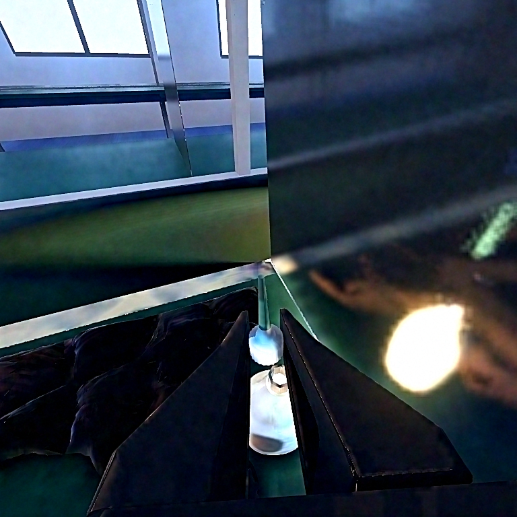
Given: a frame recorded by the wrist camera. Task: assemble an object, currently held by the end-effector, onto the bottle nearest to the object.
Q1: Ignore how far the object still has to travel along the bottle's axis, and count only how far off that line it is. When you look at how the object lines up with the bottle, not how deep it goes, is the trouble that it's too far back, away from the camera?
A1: Yes

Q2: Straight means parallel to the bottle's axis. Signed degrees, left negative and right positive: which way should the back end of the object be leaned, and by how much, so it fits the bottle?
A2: +4°

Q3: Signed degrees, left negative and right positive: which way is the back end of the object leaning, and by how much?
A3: -4°

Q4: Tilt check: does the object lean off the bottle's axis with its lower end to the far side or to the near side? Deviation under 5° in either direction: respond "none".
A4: none

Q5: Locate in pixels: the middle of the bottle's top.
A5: (280, 375)

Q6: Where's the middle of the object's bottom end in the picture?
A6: (266, 349)

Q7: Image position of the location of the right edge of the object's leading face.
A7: (283, 350)

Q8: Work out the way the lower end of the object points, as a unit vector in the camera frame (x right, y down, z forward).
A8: [0.06, 0.79, 0.61]

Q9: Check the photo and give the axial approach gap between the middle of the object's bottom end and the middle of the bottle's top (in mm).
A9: 20.5

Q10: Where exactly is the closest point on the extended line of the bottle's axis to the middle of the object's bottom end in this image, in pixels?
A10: (282, 355)

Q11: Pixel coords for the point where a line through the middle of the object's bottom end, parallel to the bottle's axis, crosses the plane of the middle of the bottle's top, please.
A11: (265, 370)
